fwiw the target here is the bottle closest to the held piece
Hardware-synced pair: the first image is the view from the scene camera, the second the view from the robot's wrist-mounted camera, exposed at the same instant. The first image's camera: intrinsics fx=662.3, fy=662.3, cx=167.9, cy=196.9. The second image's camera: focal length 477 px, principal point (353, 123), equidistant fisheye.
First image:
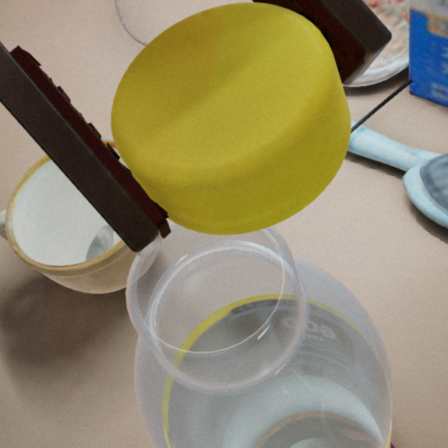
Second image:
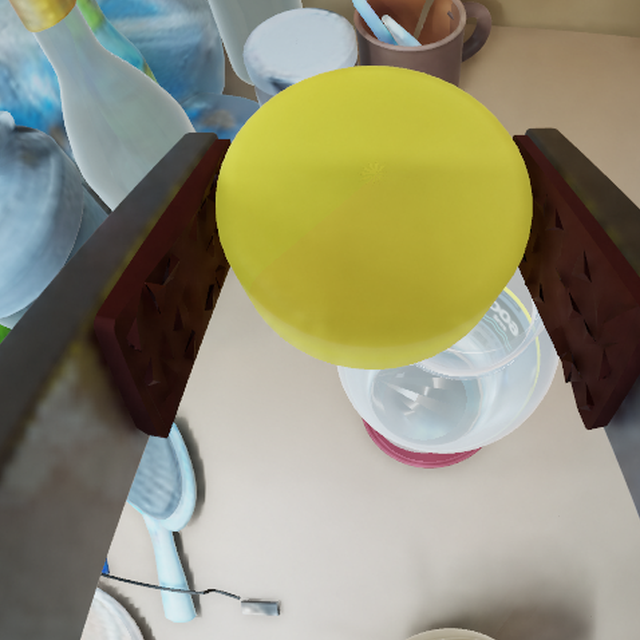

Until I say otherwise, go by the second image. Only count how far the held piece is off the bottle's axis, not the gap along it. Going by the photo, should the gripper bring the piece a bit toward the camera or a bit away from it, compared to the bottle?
A bit away from the camera, 6.6 mm.
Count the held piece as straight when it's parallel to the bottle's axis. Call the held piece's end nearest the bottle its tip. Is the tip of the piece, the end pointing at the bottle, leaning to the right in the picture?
No
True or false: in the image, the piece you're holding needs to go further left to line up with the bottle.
False
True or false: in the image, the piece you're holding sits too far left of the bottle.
True
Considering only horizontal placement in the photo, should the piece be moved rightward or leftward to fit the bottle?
It should be moved rightward.
